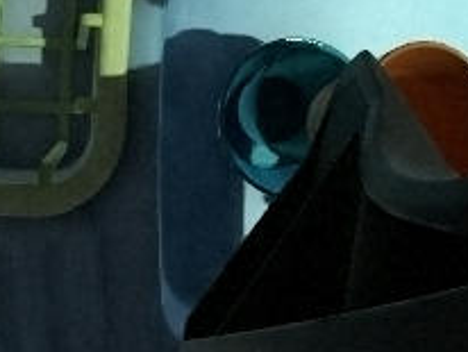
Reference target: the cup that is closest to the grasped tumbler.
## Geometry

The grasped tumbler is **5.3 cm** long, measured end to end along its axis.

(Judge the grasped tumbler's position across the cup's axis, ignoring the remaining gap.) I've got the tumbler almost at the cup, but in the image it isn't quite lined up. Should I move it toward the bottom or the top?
top
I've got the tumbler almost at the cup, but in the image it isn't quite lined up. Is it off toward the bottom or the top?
bottom
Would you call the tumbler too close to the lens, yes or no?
No
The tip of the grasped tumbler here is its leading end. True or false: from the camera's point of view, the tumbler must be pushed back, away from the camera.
False
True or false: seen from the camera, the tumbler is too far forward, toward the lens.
False
